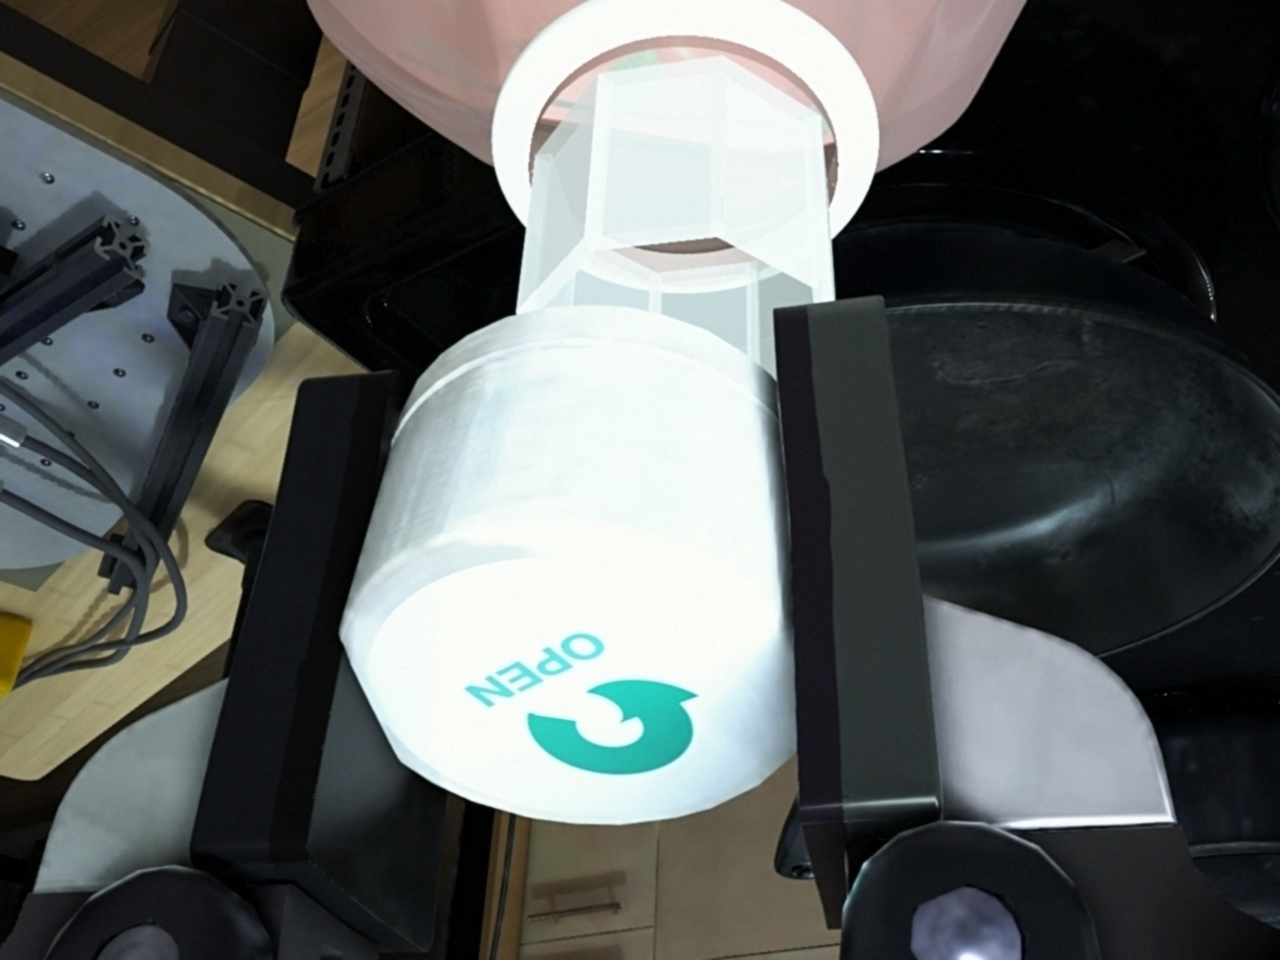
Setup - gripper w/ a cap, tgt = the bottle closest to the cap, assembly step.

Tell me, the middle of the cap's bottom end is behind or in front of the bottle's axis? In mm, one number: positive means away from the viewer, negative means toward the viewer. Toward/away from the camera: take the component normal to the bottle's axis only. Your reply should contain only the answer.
4.8

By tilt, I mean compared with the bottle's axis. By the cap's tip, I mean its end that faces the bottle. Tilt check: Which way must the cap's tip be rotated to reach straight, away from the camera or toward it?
The tip must be rotated 14° toward the camera.

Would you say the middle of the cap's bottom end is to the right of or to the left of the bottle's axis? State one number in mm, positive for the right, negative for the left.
-5.2

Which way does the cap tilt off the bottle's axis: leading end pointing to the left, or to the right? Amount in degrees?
right, 1 degree

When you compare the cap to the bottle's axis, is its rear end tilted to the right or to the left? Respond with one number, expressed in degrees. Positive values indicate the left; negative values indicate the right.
1

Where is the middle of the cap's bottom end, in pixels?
(605, 472)

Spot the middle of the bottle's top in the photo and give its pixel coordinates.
(680, 339)

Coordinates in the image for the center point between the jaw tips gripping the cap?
(610, 410)

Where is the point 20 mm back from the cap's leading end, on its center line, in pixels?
(583, 680)

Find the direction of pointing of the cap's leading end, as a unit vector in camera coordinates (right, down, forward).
[0.05, -0.67, 0.74]

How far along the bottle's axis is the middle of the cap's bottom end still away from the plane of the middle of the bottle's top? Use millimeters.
9.4 mm

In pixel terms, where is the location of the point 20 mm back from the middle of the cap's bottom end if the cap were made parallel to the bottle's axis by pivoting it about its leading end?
(588, 720)

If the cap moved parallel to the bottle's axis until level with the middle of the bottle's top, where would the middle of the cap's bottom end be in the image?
(612, 374)
